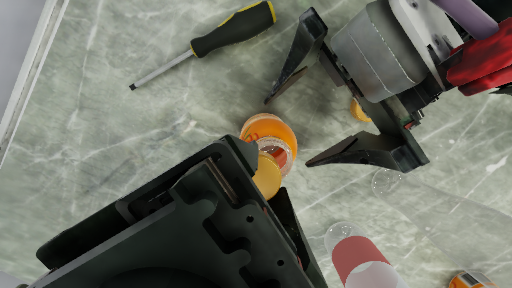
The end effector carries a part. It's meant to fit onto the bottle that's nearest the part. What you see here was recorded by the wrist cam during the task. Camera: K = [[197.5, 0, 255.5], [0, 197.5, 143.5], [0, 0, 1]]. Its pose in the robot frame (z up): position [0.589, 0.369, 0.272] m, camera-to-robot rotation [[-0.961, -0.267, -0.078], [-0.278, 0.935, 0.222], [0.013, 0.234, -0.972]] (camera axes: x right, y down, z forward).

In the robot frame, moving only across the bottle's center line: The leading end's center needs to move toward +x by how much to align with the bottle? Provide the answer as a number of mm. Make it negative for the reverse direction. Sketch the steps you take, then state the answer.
Move to the right ≈ 14.6 mm, along [-0.91, -0.41, 0.00]
Move away from the viewer ≈ -5.3 mm, along [-0.41, 0.91, 0.00]
x: 14.6 × -0.91 + -5.3 × -0.41 = -11.1 mm
So: -11.1
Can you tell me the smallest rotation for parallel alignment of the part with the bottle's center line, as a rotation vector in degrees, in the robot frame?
[-2, 1, 0]
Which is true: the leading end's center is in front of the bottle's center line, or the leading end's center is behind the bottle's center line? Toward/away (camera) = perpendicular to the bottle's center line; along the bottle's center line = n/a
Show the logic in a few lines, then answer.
Leading end at (255, 173), bottle at (271, 163)
Gap along the axis ≈ 4.6 mm
Pushed straight on, it lands at (255, 171)
Its miss has a component of 5.9 px away from the viewer
Scale that way ≈ 1.13 px/mm
Offset = 5.9 / 1.13 = 5.2 mm
So: behind
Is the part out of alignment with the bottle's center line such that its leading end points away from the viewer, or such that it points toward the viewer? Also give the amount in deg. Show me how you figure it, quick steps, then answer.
Leading end at (255, 173)
10 mm back along its center line: (255, 178)
If it were straight, that would be at (255, 178)
The difference has a component of 0.3 px toward the viewer
At about 1.21 px/mm, that's 0.3 / 1.21 = 0.2 mm
Its rear end leans asin(0.2 / 10) = 1° that way, so its leading end points away from the viewer
So: away, 1°
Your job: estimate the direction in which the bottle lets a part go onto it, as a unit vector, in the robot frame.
[0.00, 0.00, -1.00]
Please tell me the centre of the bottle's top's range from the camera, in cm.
16.6 cm
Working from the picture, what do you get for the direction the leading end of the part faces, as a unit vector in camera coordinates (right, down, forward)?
[-0.05, -0.20, 0.98]
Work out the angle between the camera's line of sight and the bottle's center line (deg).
20°
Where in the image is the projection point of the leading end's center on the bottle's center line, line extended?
(272, 165)
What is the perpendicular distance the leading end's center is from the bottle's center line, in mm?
15.6 mm
